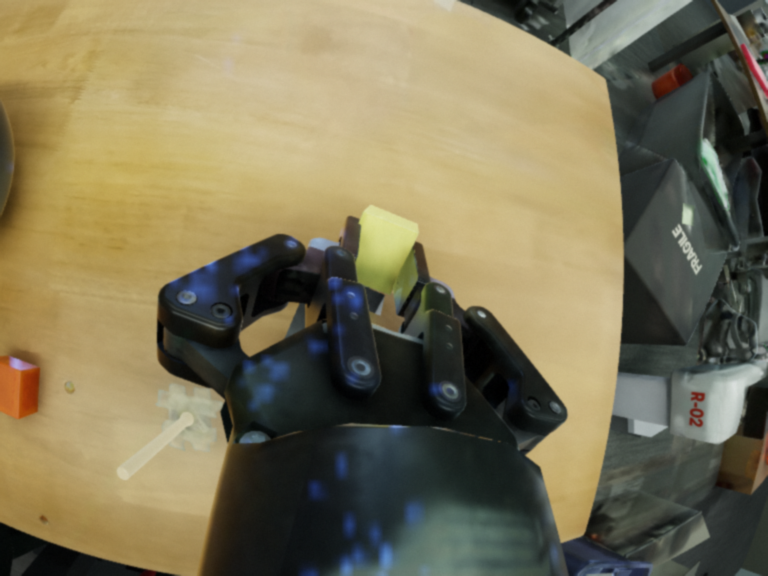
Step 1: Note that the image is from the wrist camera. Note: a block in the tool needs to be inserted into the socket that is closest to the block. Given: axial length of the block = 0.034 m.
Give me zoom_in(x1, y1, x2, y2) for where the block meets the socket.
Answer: zoom_in(280, 200, 460, 380)
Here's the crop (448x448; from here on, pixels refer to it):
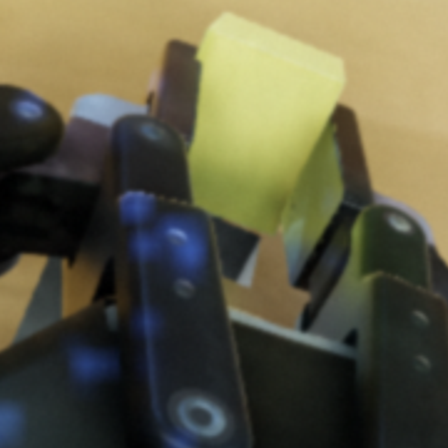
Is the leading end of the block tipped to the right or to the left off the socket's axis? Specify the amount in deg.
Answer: right, 4°
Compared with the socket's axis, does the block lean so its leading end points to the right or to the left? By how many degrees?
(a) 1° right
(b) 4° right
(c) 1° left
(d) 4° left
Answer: b
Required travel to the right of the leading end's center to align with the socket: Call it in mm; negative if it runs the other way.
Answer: -0.5
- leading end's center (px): (217, 193)
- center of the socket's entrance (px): (193, 233)
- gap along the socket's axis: 11.0 mm
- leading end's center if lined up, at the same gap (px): (216, 190)
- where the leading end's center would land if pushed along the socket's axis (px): (194, 237)
